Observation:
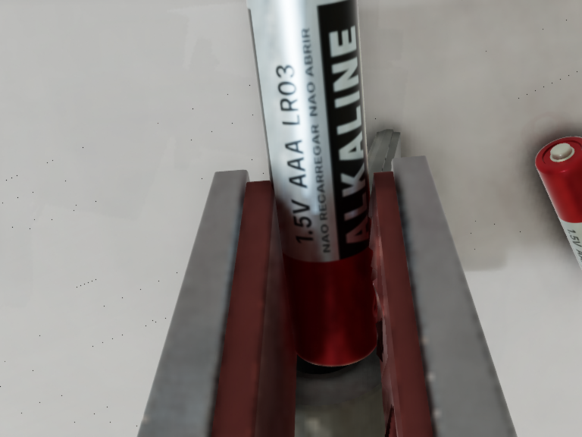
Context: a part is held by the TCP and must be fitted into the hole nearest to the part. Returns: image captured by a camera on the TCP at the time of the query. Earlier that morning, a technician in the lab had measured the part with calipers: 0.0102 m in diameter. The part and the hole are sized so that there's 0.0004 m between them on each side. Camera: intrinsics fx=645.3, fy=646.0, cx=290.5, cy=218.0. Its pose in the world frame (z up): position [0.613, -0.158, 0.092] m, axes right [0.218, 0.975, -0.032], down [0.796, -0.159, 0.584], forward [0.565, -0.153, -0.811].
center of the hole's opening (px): (320, 340)
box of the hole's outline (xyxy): [277, 310, 363, 374]
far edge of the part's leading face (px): (332, 324)
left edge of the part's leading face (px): (293, 353)
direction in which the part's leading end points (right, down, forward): [0.11, 0.90, 0.42]
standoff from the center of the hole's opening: 3 mm
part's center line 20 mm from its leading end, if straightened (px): (321, 210)
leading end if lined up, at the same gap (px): (318, 322)
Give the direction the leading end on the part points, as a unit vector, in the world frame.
[0.98, -0.10, 0.18]
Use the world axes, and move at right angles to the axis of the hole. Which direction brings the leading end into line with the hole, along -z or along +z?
-z
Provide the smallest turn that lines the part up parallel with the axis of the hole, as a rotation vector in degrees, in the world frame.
[1, 10, 0]
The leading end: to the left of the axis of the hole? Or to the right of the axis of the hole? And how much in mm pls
2 mm right
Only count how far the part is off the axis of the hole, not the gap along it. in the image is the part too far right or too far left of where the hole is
too far right
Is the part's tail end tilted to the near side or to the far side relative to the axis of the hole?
far side
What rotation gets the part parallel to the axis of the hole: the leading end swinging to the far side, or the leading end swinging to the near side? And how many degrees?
10° to the far side
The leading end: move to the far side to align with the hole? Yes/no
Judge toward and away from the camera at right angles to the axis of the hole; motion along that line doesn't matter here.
yes
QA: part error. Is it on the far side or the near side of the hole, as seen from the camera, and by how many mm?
Near side, 5 mm
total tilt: 10°
